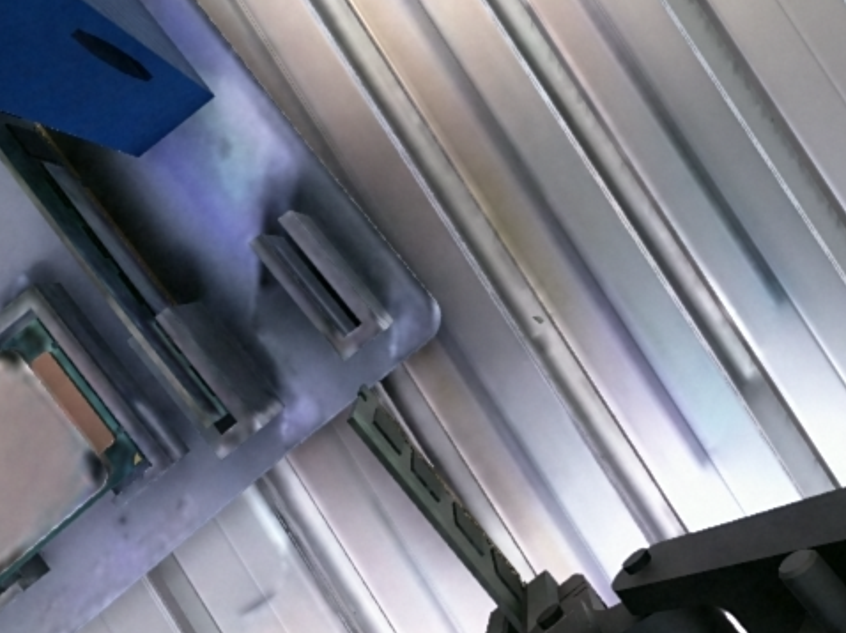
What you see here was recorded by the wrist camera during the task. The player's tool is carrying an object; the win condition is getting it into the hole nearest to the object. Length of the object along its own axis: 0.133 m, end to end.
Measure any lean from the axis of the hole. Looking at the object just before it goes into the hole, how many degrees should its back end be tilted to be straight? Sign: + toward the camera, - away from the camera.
+3°

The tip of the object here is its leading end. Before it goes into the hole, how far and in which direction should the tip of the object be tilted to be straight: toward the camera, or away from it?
3° away from the camera

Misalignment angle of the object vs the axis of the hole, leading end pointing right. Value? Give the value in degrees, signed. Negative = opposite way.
-1

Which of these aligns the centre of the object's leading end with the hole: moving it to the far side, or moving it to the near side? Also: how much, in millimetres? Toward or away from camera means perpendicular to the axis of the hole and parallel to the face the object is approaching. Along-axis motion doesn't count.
Near side, 20 mm
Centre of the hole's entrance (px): (116, 58)
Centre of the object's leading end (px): (356, 400)
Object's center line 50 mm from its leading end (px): (498, 574)
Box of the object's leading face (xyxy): [346, 382, 364, 421]
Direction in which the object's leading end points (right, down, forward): [-0.63, -0.78, -0.03]
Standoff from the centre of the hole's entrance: 83 mm
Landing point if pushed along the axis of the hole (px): (128, 107)
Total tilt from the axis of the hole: 3°
